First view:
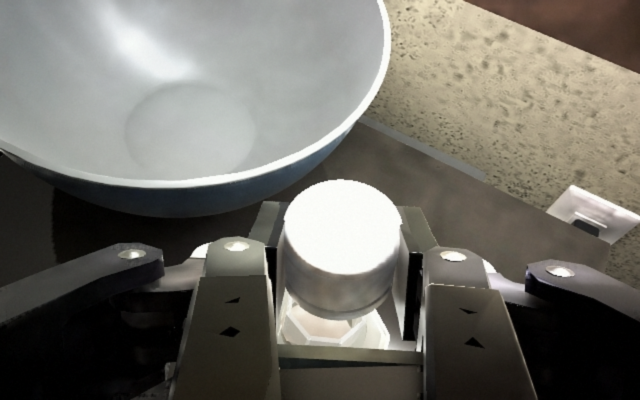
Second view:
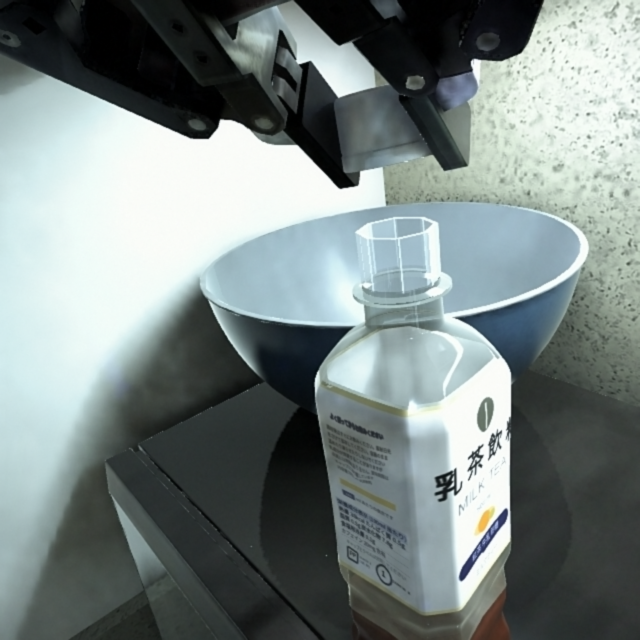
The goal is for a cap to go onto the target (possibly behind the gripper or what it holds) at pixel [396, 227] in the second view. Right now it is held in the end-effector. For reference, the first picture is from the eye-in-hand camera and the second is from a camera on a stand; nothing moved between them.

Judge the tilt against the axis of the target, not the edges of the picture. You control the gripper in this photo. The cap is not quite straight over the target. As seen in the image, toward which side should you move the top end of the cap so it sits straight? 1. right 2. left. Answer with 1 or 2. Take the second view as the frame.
1

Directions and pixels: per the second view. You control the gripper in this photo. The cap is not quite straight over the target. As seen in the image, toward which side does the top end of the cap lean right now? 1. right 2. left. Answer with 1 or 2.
2

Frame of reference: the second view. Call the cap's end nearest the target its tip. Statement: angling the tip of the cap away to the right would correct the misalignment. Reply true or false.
false

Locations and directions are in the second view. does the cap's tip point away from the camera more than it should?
no

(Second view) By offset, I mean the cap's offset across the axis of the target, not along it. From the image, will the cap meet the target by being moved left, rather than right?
Yes

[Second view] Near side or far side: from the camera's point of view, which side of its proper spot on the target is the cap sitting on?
Far side

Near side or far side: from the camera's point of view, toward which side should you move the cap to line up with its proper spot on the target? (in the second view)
Near side

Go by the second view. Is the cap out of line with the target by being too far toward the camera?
No
